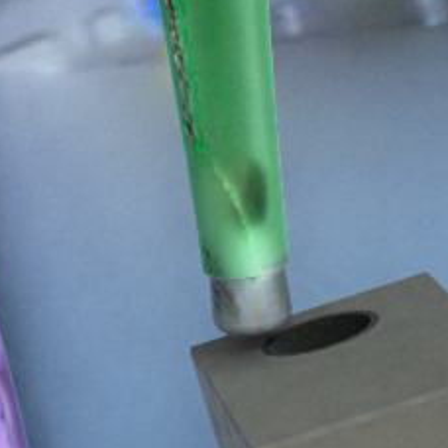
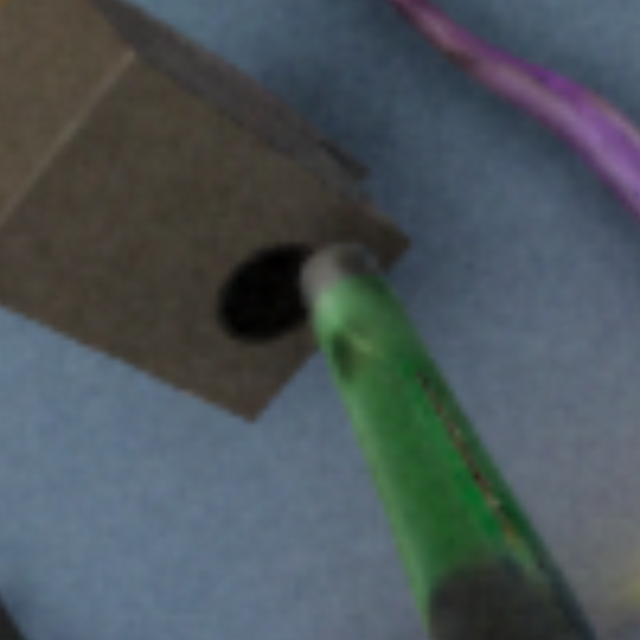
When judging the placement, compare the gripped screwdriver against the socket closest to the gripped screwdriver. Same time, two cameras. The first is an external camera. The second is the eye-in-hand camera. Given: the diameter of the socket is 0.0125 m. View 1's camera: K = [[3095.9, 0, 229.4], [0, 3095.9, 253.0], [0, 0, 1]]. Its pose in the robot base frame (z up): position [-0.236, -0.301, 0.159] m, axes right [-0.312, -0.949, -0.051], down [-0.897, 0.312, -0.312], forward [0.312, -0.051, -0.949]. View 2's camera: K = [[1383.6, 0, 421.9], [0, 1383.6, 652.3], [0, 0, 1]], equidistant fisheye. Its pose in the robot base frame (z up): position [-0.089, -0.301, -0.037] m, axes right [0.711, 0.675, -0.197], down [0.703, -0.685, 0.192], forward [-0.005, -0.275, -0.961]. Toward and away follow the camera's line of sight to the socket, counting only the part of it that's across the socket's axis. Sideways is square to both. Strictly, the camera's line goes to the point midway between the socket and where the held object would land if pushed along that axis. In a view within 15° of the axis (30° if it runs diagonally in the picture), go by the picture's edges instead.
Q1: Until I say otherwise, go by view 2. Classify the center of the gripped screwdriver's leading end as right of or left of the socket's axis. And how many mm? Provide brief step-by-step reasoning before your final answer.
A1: Leading end at (333, 268), socket at (272, 294)
Gap along the axis ≈ 2.5 mm
Pushed straight in, it lands at (324, 257)
Its miss has a component of 64.0 px right
Scale that way ≈ 8.37 px/mm
Offset = 64.0 / 8.37 = 7.6 mm
Answer: right, 7.6 mm

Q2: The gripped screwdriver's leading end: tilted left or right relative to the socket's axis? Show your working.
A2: Leading end at (333, 268)
50 mm back along its center line: (489, 587)
If it were straight, that would be at (565, 550)
The difference has a component of 83.5 px left
At about 10.33 px/mm, that's 83.5 / 10.33 = 8.1 mm
Its rear end leans asin(8.1 / 50) = 9° that way, so its leading end points right
Answer: right
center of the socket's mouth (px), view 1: (320, 333)
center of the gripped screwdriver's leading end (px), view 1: (253, 327)
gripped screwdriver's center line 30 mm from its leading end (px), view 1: (223, 87)
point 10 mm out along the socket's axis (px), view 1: (297, 255)
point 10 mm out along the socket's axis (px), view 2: (309, 342)
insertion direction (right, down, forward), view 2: [-0.49, -0.71, 0.51]
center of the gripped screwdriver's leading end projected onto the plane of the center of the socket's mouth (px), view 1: (259, 347)

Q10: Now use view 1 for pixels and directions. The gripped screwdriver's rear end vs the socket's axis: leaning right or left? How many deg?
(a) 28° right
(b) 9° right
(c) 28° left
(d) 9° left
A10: b

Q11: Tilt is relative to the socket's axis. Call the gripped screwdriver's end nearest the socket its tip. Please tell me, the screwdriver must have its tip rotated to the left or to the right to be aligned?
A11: To the right.
